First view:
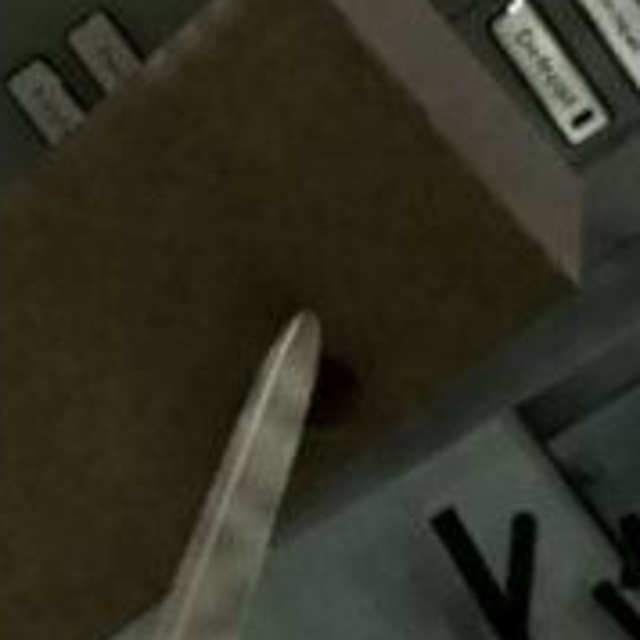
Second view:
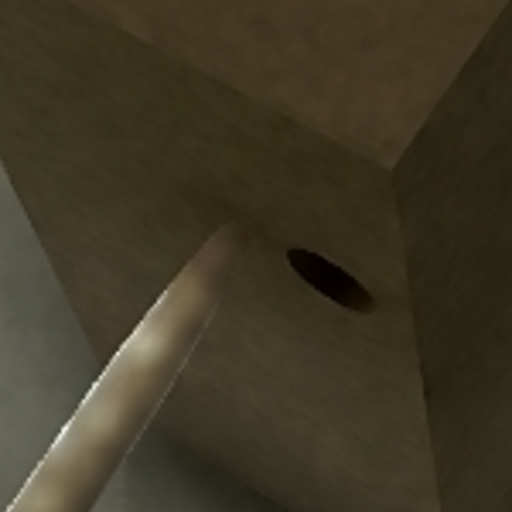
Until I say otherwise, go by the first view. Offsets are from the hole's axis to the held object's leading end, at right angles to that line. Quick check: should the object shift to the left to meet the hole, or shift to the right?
It should shift to the right.

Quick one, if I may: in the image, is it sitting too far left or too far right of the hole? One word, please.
left

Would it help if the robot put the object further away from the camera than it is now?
Yes

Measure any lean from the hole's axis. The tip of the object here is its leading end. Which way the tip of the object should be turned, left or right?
It should be turned to the right.
